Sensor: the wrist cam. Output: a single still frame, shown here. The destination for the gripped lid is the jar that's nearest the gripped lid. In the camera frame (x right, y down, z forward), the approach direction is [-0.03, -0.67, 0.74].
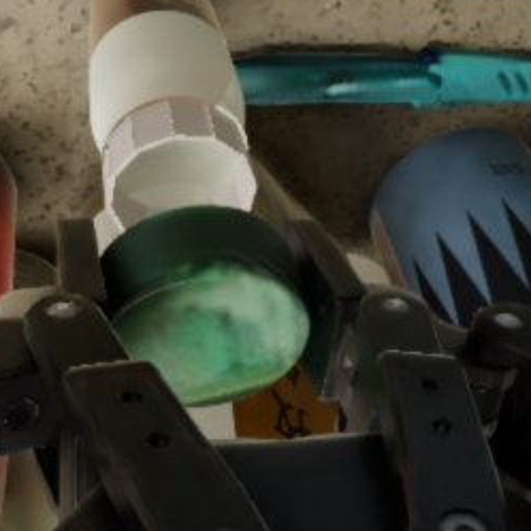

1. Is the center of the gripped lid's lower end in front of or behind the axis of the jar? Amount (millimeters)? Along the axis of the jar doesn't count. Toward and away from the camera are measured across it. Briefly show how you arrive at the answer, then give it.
Leading end at [193, 281], jar at [181, 196]
Gap along the axis ≈ 34.2 mm
Pushed straight on, it lands at [175, 174]
Its miss has a component of 22.6 px toward the viewer
Scale that way ≈ 3.27 px/mm
Offset = 22.6 / 3.27 = 6.9 mm
So: In front, 6.9 mm

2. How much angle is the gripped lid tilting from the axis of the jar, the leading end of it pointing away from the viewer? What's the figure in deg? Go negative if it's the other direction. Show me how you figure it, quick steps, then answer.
If it were straight, the gripped lid would be seen about 47° from end-on
It's seen about 48° from end-on
Its tail end leans 48 - 47 = 1° away from the viewer, so its leading end points toward the viewer
So: -1
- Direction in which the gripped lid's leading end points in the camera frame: [-0.04, -0.68, 0.73]
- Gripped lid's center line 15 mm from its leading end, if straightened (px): [202, 338]
